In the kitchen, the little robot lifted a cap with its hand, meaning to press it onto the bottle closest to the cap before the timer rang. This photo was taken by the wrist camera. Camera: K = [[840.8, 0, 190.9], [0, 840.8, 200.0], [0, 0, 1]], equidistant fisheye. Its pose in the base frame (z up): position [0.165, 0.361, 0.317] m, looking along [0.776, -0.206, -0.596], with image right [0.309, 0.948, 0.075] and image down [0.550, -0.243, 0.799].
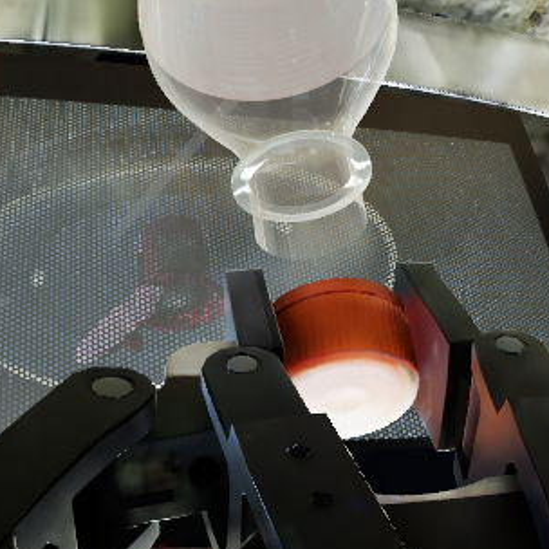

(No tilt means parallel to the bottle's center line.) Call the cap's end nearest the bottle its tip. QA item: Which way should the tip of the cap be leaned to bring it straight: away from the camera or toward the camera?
The tip should be leaned 11.7° toward the camera.

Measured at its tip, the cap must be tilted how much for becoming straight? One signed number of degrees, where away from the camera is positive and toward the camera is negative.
-11.7°

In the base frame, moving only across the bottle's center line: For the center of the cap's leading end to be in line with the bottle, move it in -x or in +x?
+x

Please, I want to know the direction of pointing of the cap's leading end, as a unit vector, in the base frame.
[0.20, 0.00, -0.98]

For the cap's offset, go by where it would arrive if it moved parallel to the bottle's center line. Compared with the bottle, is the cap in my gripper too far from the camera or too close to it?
It's too close to the camera.

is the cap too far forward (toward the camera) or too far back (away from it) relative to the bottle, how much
too far forward, 9.3 mm
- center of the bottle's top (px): [302, 182]
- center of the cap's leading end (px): [332, 329]
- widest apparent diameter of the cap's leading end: 151 px
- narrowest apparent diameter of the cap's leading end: 94 px
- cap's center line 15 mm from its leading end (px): [342, 392]
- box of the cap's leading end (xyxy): [257, 277, 407, 373]
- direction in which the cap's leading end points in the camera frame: [-0.01, -0.67, 0.74]
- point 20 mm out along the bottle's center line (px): [316, 254]
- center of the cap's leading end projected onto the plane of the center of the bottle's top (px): [299, 157]
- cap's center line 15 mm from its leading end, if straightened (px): [344, 399]
